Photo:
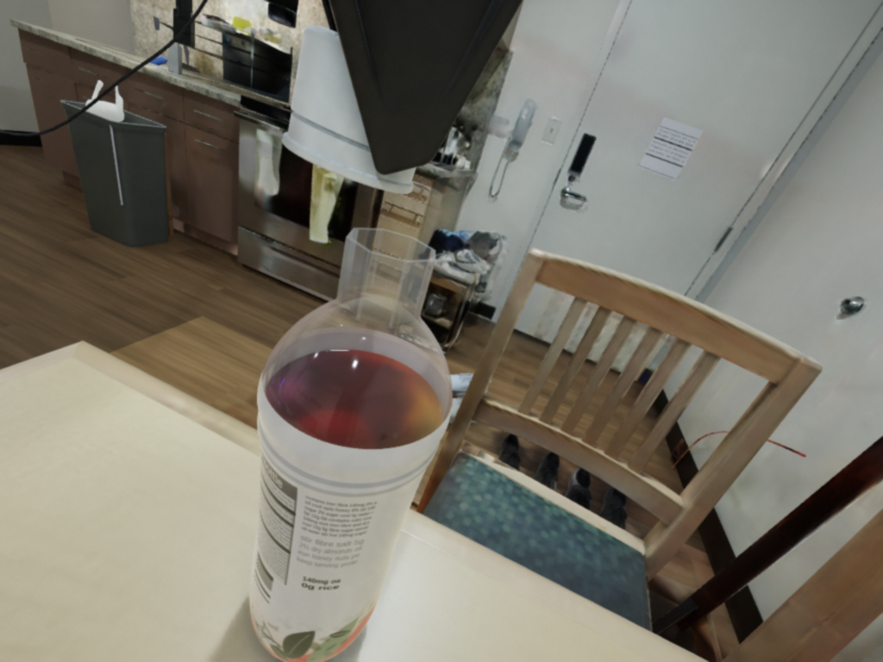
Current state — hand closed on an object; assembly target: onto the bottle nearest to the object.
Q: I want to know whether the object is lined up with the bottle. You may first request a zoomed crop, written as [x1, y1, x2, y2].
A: [190, 0, 490, 300]
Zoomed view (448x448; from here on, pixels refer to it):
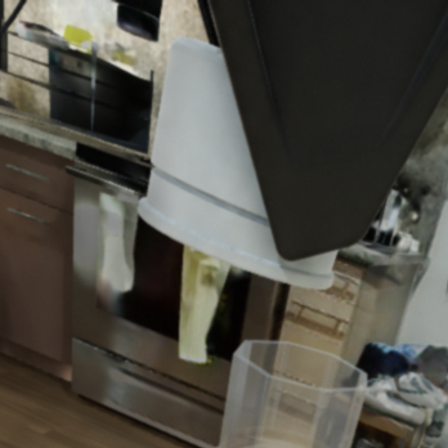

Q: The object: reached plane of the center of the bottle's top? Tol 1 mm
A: no
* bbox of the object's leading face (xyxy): [137, 209, 330, 290]
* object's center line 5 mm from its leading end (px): (248, 218)
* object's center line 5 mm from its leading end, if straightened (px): (245, 217)
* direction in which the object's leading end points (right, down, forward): [-0.37, 0.81, 0.44]
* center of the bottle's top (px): (305, 363)
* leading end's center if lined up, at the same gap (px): (325, 275)
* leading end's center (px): (240, 250)
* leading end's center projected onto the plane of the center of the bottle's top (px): (226, 343)
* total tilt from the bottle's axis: 6 degrees
